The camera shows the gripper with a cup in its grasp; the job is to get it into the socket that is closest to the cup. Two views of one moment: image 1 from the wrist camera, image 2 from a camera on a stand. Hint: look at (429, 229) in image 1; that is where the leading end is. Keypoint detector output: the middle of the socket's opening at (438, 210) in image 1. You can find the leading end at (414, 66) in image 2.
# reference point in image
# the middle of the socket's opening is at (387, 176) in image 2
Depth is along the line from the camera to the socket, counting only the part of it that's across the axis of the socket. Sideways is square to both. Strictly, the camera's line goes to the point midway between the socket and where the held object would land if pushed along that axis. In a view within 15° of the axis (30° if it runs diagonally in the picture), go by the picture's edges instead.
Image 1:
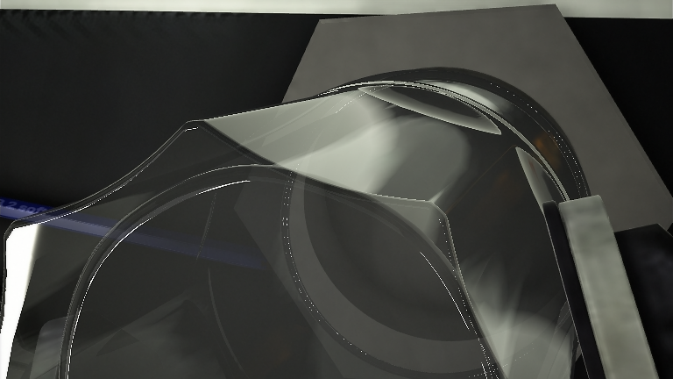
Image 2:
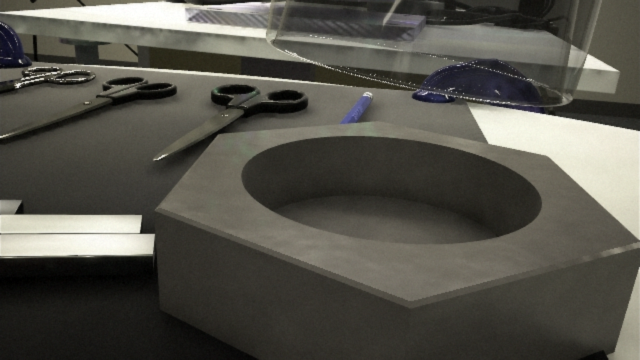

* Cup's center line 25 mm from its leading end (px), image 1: (410, 248)
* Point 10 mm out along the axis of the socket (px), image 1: (434, 219)
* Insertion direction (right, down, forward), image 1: [0.26, -0.24, 0.94]
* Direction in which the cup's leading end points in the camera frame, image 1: [0.28, -0.12, 0.95]
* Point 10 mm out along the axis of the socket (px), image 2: (391, 142)
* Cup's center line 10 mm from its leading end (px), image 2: (423, 26)
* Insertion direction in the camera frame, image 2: [-0.05, 0.93, 0.35]
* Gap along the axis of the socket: 31 mm
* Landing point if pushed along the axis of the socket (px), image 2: (401, 179)
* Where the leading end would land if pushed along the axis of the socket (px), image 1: (444, 197)
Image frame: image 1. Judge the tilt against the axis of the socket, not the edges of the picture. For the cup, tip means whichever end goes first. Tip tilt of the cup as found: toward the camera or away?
As found, the tip is tilted 6° away from the camera.
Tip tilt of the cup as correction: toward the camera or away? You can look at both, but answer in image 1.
As correction, the tip should be tilted 6° toward the camera.
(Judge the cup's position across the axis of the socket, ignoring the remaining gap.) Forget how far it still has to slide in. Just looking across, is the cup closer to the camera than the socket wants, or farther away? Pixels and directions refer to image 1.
closer
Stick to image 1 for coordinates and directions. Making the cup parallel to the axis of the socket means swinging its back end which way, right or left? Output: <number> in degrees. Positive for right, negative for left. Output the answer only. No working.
4
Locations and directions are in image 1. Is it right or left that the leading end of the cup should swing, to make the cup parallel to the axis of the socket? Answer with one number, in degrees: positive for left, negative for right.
4
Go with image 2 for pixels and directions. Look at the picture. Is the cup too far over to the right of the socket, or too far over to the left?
right
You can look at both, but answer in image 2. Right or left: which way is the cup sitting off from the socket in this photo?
right
